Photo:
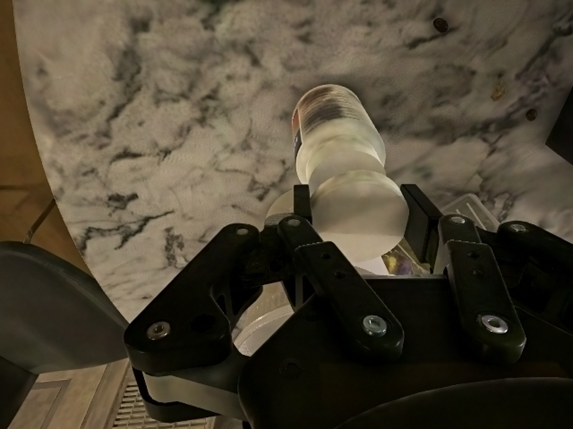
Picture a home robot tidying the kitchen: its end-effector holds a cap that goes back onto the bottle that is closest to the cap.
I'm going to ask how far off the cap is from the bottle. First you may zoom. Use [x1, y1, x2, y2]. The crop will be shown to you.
[250, 110, 430, 290]
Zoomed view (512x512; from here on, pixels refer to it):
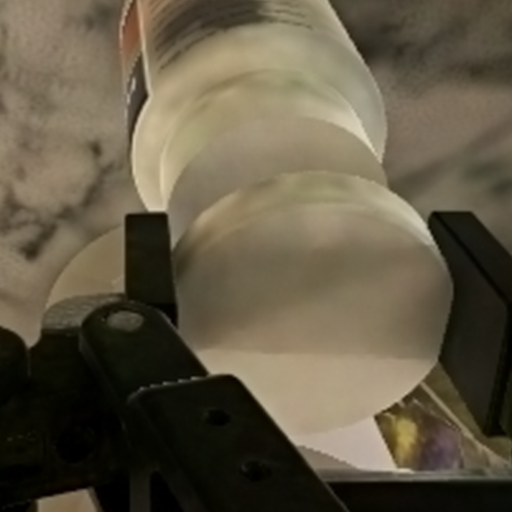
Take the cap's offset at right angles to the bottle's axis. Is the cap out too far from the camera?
Yes
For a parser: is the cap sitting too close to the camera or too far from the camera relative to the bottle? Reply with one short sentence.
It is too far from the camera.
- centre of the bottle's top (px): [276, 217]
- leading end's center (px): [297, 293]
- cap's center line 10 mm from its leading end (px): [307, 328]
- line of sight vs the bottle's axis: 34°
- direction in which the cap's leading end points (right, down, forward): [-0.01, -0.58, 0.82]
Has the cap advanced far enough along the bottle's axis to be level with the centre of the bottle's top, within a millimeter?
no
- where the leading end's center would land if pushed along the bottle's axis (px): [279, 230]
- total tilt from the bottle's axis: 2°
